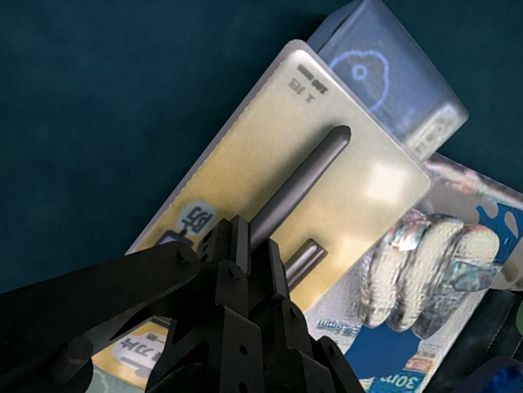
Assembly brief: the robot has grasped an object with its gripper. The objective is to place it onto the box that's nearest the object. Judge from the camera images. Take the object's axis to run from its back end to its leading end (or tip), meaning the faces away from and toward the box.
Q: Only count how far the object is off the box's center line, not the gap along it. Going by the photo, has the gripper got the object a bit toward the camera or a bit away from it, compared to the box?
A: A bit toward the camera, 4.8 mm.
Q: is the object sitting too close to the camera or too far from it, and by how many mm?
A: too close to the camera, 4.8 mm
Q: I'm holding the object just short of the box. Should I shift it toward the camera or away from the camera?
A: I should shift it away from the camera.
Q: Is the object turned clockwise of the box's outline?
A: No.
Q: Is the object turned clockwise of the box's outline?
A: No.
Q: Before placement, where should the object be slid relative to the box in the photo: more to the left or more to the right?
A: It should be slid more to the left.
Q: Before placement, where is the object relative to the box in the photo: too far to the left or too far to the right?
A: It's too far to the right.
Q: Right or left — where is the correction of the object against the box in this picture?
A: Left
